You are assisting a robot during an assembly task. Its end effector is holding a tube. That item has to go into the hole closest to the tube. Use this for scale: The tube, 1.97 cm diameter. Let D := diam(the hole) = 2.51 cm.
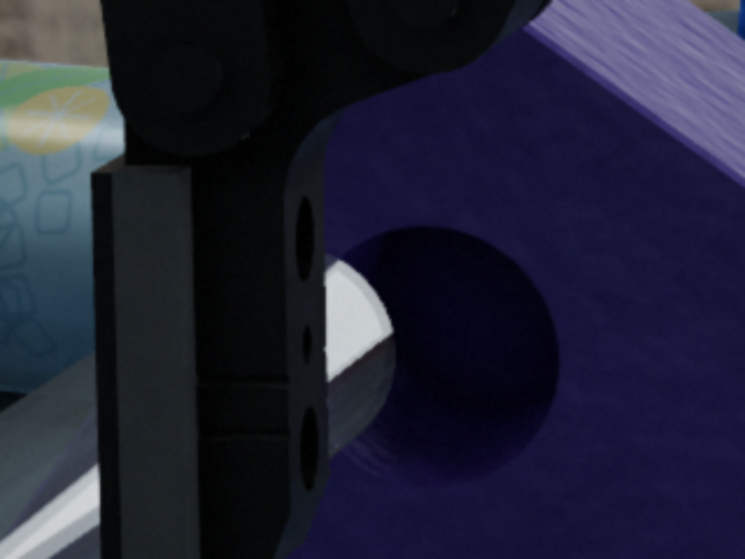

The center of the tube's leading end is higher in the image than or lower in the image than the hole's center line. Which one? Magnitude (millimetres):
2.8 mm higher
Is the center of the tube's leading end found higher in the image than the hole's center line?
Yes
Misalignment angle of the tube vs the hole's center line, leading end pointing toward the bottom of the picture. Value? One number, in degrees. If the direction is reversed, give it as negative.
1.6
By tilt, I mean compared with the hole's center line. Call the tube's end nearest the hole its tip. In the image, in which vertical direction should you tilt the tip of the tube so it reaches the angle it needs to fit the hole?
Up
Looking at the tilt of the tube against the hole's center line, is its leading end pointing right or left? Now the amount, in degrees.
0.3 degrees right
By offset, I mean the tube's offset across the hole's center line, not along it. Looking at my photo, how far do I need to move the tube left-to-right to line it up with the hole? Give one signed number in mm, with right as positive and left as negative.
+10.2 mm
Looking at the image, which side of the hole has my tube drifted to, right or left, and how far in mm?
Left, 10.2 mm
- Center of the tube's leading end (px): [291, 350]
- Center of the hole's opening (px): [427, 357]
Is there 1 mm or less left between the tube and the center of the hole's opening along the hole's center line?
No
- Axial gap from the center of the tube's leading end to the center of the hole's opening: 13.4 mm
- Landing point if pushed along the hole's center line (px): [321, 324]
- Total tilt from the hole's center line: 1.7 degrees
